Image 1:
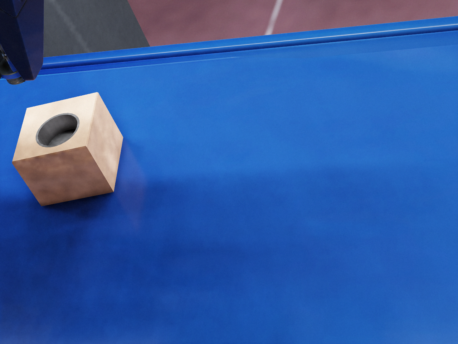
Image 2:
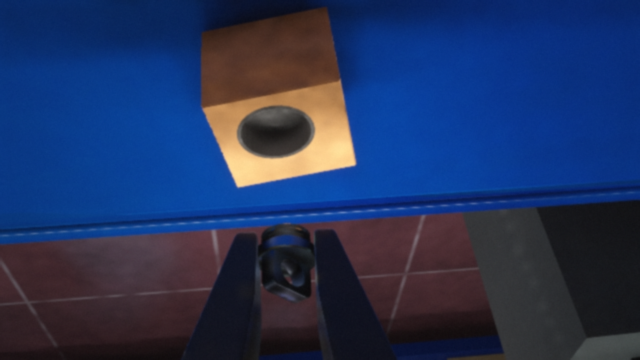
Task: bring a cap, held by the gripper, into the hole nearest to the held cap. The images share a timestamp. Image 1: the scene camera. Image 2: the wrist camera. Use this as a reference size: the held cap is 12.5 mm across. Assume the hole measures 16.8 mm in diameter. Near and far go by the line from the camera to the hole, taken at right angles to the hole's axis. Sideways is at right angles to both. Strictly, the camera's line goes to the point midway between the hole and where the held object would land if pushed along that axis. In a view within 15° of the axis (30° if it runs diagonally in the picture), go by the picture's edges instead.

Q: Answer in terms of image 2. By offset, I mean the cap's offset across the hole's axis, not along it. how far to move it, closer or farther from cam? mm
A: farther, 1.9 mm
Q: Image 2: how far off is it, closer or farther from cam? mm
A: closer, 1.9 mm
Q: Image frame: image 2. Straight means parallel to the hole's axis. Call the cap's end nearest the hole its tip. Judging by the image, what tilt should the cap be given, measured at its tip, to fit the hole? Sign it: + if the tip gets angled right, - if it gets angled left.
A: -3°
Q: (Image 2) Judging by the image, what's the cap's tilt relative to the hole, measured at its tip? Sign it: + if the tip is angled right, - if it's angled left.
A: 3°
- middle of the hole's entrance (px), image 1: [57, 129]
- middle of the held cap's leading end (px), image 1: [20, 75]
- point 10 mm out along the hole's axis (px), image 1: [46, 111]
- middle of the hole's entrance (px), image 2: [276, 133]
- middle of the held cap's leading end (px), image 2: [285, 235]
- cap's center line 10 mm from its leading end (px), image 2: [286, 278]
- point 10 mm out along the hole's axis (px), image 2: [279, 165]
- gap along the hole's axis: 30.6 mm
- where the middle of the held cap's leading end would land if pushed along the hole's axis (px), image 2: [276, 127]
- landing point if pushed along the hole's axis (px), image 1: [55, 133]
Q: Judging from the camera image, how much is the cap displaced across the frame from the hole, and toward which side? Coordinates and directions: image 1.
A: 1.3 mm toward the left
